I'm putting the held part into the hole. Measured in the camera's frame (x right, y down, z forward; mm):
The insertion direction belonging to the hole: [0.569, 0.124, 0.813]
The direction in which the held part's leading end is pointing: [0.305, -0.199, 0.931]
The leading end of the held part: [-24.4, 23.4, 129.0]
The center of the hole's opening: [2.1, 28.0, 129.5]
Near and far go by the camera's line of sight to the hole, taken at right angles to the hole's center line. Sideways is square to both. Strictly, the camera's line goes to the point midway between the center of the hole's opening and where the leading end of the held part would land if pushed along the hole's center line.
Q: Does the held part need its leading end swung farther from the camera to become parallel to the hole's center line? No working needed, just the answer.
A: no
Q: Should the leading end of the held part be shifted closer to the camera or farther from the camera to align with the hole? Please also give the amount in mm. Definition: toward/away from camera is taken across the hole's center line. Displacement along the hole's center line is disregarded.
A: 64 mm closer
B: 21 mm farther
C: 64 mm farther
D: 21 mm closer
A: D
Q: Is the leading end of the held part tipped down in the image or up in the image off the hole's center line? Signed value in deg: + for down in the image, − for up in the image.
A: -21
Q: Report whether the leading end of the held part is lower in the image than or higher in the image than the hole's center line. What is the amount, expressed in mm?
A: higher, 6 mm
